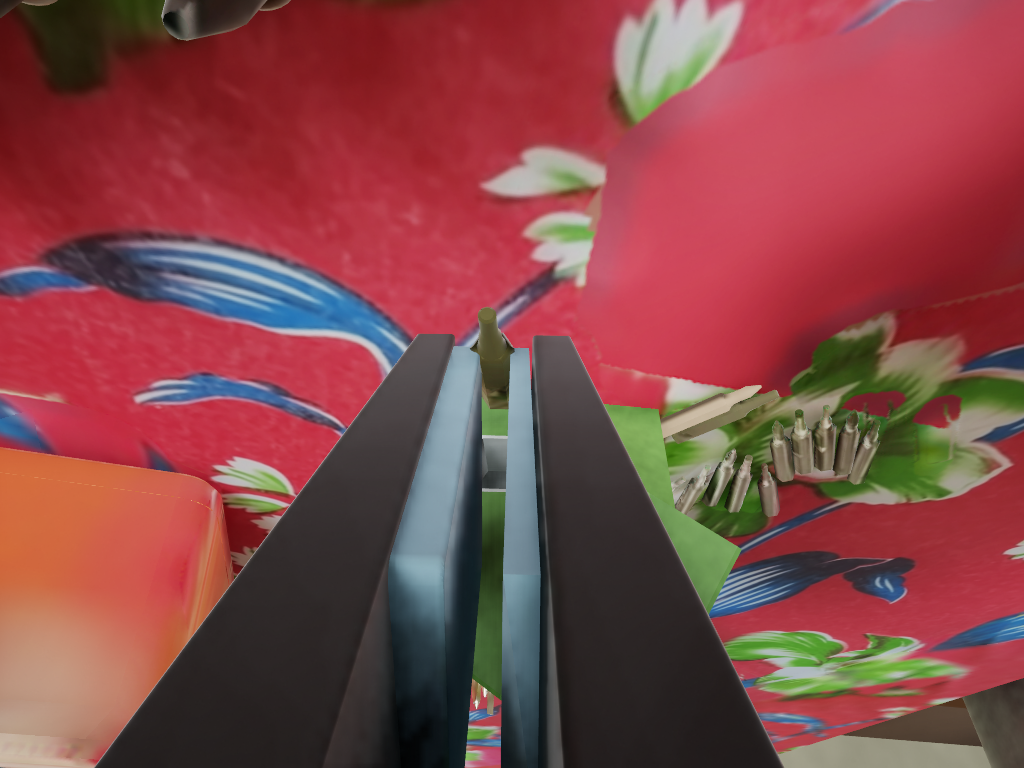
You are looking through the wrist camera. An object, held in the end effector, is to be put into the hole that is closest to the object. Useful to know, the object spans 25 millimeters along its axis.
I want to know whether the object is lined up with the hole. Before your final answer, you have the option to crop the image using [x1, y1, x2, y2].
[280, 180, 600, 500]
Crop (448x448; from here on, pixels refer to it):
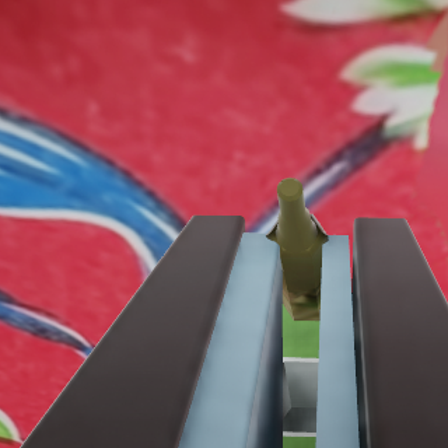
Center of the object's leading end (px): (307, 303)
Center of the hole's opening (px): (308, 396)
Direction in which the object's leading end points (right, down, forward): [0.03, 0.33, 0.94]
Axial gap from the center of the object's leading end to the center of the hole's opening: 14.9 mm
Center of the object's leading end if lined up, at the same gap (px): (302, 340)
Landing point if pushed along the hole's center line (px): (312, 363)

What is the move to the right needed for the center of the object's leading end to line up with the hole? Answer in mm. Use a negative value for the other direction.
-0.8

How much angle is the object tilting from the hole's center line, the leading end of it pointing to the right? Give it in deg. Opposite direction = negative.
1

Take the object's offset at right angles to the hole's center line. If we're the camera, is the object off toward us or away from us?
away from us

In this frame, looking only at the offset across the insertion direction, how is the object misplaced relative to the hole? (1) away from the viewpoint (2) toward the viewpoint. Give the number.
1

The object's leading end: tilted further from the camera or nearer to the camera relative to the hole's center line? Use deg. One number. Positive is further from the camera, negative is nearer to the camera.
8

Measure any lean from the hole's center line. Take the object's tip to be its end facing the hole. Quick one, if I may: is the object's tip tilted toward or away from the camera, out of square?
Away
